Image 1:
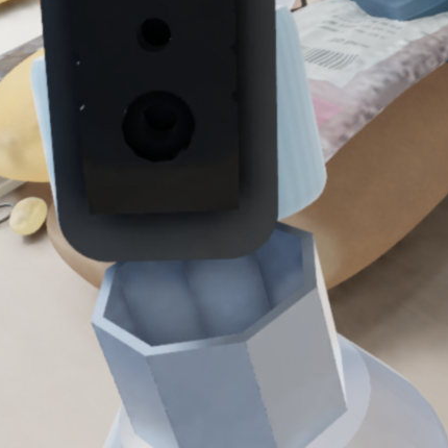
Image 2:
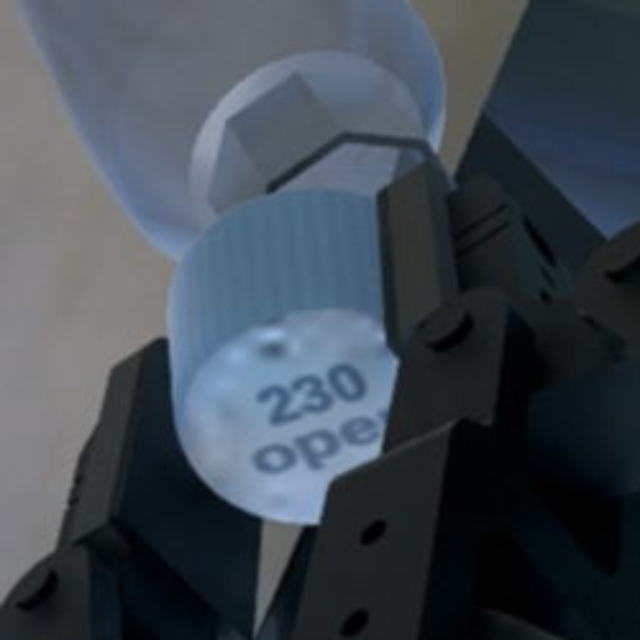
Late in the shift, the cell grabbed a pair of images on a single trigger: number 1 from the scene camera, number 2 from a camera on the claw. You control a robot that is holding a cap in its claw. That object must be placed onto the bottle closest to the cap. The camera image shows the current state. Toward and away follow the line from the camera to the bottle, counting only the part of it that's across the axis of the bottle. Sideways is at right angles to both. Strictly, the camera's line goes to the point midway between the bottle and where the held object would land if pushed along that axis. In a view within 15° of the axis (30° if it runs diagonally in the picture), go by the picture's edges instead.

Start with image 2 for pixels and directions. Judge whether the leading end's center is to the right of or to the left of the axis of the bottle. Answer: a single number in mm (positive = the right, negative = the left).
-9.5
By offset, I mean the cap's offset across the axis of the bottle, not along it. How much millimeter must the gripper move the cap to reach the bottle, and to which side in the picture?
9.5 mm to the right
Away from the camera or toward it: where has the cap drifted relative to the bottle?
Away from it
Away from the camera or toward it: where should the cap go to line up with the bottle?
Toward it
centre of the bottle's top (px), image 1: [202, 277]
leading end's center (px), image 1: [191, 206]
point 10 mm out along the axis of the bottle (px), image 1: [180, 206]
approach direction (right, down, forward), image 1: [0.30, 0.85, 0.43]
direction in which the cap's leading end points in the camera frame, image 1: [0.21, 0.95, 0.22]
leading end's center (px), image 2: [309, 300]
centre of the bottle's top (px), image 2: [358, 233]
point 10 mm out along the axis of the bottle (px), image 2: [386, 273]
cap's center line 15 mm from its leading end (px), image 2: [318, 379]
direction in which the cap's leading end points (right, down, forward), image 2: [-0.12, -0.58, 0.81]
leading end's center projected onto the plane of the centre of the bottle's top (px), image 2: [297, 282]
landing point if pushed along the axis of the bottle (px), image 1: [200, 235]
